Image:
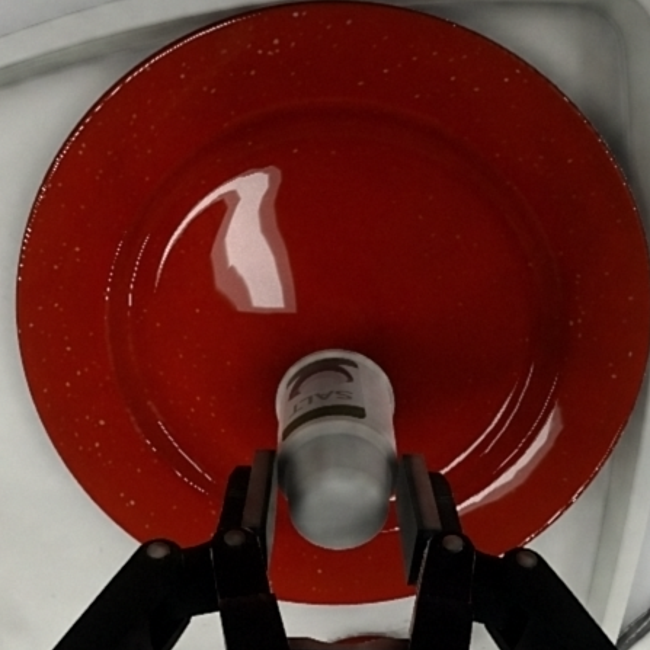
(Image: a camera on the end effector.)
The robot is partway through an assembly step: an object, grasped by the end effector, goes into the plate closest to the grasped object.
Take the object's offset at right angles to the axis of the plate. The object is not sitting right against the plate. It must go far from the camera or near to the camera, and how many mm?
Near to the camera, by 21.4 mm.
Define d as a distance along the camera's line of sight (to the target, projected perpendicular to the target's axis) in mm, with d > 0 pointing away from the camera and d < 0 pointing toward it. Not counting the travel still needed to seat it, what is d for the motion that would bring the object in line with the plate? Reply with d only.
-21.4
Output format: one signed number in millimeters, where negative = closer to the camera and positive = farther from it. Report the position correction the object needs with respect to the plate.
-21.4
